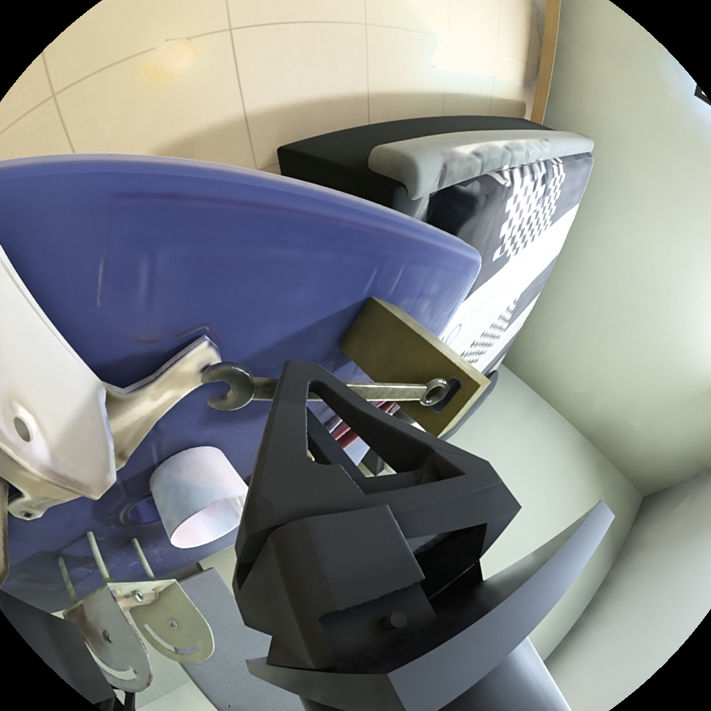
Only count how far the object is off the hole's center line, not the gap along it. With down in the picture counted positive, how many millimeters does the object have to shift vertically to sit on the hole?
1.6 mm

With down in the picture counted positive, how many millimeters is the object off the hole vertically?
-1.6 mm

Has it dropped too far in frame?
No

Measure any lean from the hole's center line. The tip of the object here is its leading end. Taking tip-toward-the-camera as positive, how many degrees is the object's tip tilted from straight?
26 degrees

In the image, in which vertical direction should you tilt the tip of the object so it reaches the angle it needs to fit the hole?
Up

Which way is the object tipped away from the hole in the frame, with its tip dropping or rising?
dropping

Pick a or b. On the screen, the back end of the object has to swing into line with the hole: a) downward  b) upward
a
